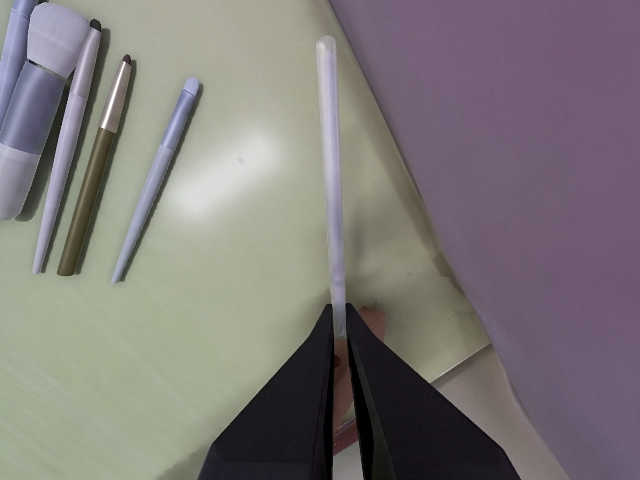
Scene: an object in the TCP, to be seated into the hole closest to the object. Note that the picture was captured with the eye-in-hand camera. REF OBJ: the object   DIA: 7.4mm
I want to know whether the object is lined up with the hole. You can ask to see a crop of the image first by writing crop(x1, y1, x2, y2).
crop(300, 290, 410, 400)
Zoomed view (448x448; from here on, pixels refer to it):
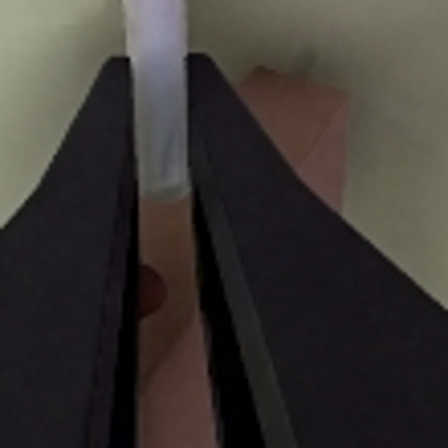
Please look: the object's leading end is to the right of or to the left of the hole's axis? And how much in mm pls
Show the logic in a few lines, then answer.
Leading end at (163, 189), hole at (126, 288)
Gap along the axis ≈ 15.4 mm
Pushed straight in, it lands at (161, 291)
Its miss has a component of 35.0 px right
Scale that way ≈ 7.39 px/mm
Offset = 35.0 / 7.39 = 4.7 mm
Answer: 4.7 mm right
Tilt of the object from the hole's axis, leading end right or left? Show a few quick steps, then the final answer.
Leading end at (163, 189)
20 mm back along its center line: (157, 58)
If it were straight, that would be at (166, 48)
The difference has a component of 9.2 px left
At about 7.92 px/mm, that's 9.2 / 7.92 = 1.2 mm
Its rear end leans asin(1.2 / 20) = 3° that way, so its leading end points right
Answer: Right
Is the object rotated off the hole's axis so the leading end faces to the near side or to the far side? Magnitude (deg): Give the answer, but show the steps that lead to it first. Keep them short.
If it were straight, the object would be seen about 55° from end-on
It's seen about 48° from end-on
Its rear end leans 55 - 48 = 7° to the near side, so its leading end points to the far side
Answer: 7° to the far side
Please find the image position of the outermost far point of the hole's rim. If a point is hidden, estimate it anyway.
(127, 259)
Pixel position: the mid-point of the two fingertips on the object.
(159, 91)
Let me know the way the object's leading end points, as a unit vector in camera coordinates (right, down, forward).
[0.07, 0.95, 0.29]
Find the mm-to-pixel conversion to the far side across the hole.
5.5
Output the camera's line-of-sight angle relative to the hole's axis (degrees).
50
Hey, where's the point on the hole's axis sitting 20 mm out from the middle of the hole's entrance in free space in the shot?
(128, 155)
